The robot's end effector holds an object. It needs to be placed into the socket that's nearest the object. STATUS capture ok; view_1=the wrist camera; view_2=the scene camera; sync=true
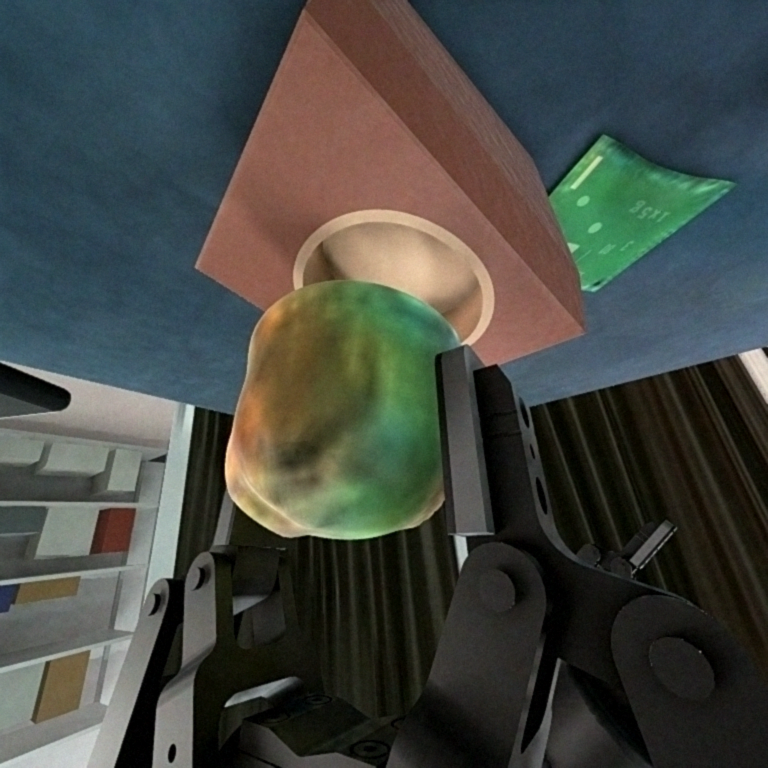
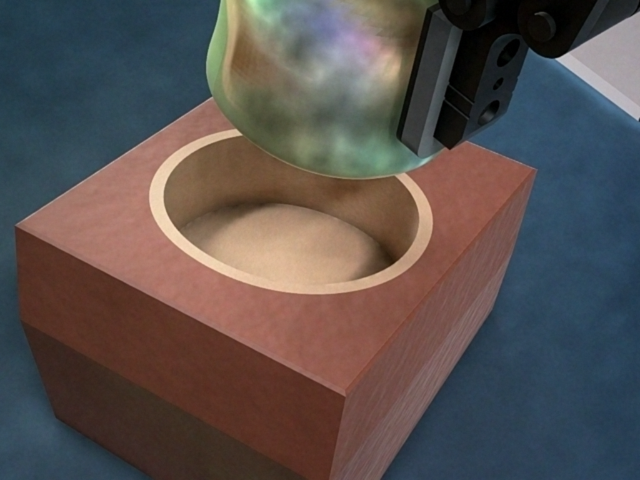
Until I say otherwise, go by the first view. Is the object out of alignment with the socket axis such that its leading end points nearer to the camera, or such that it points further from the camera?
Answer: Further

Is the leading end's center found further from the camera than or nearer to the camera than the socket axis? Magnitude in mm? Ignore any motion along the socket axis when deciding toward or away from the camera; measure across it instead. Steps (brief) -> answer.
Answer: The first view: leading end at [358, 356], socket at [389, 306]
The second view: leading end at [332, 98], socket at [292, 202]
Let g be the gap along the axis, d the offset away from the first view's camera, and s the offset to the right in the first view
s ≈ -4.9 mm
In the first view it looks 16.9 mm out along the axis: 0.73 g + 0.68 d + 0.02 s = 16.9
In the second view it looks 6.0 mm across the axis (right is positive): -1.0 d + 0.02 s = 6.0
Solving: g = 29.0 mm, d = -6.1 mm
Answer: 6.1 mm nearer
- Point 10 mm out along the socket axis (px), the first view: [383, 326]
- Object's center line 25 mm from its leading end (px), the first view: [348, 432]
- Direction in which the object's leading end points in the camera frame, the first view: [0.06, -0.83, 0.55]
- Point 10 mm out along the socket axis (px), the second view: [297, 169]
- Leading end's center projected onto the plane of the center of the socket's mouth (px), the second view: [317, 194]
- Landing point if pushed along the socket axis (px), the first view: [379, 290]

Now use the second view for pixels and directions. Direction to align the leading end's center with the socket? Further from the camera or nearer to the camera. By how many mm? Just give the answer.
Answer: 5.1 mm nearer

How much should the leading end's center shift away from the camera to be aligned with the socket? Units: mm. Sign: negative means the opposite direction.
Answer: -5.1
